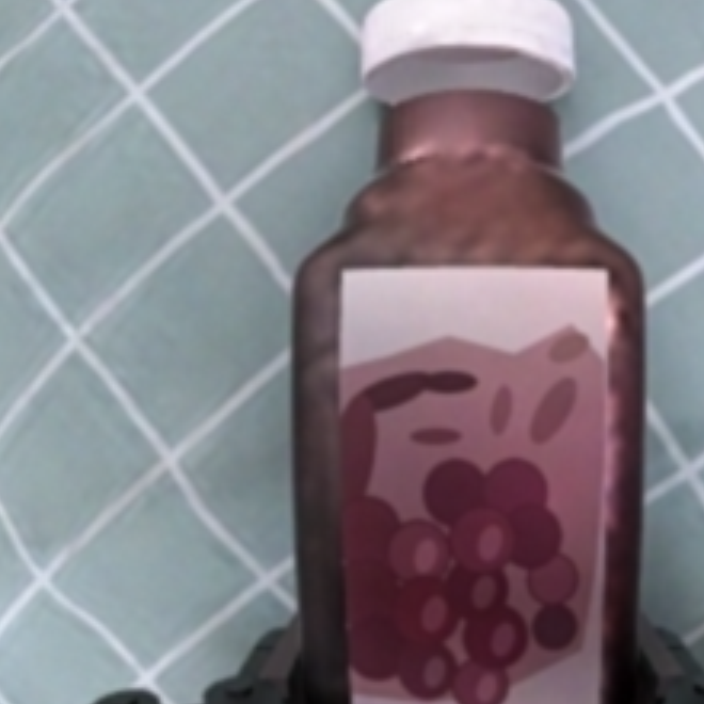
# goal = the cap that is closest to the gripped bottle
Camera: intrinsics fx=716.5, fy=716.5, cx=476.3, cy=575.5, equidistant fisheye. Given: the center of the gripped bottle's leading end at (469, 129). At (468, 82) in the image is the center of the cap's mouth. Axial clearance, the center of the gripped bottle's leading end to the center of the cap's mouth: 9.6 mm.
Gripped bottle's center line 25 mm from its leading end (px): (469, 246)
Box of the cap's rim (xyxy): [373, 48, 564, 109]
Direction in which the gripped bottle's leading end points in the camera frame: [-0.01, -0.98, -0.18]
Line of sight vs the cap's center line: 70 degrees
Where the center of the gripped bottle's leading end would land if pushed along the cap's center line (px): (468, 85)
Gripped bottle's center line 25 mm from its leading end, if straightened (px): (470, 250)
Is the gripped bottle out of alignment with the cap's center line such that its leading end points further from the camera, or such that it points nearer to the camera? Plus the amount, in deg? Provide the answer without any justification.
Further, 9 degrees
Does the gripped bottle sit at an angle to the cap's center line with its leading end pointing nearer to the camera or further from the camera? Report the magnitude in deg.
Further, 9 degrees
